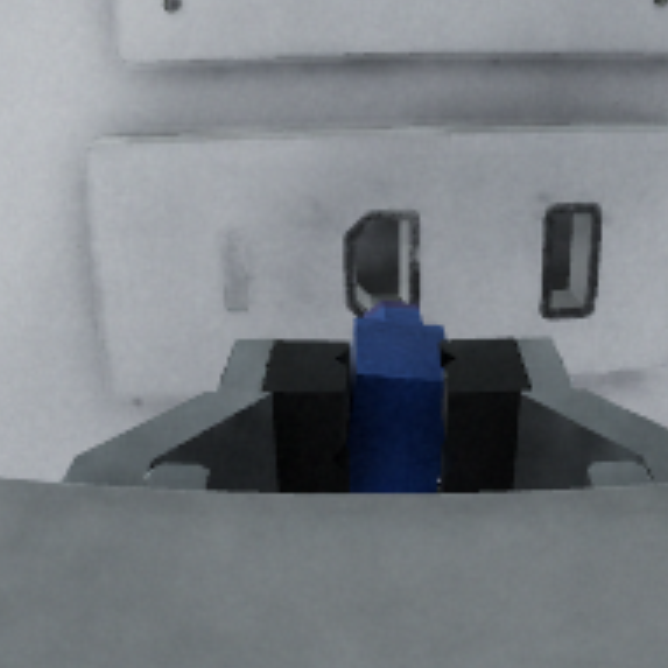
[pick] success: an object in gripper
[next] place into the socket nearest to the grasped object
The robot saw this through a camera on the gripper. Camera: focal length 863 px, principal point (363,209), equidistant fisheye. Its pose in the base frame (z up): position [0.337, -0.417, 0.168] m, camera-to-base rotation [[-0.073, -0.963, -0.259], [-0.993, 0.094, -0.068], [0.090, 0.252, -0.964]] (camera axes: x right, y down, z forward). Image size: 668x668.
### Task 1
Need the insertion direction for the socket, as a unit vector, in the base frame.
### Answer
[0.00, 0.00, -1.00]
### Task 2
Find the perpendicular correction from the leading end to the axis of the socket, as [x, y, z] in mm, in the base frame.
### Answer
[1.9, -3.7, 0.0]
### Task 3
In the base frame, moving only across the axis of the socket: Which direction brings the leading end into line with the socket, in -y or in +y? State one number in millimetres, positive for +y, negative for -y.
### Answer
-3.7
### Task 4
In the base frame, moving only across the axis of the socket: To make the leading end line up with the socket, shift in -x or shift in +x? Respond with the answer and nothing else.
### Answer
+x
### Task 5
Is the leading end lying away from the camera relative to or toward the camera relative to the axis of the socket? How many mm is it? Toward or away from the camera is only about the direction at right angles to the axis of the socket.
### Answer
away, 1.1 mm
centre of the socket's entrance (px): (382,269)
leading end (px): (383,354)
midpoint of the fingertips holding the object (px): (394,383)
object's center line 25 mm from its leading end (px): (399,441)
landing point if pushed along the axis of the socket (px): (363,281)
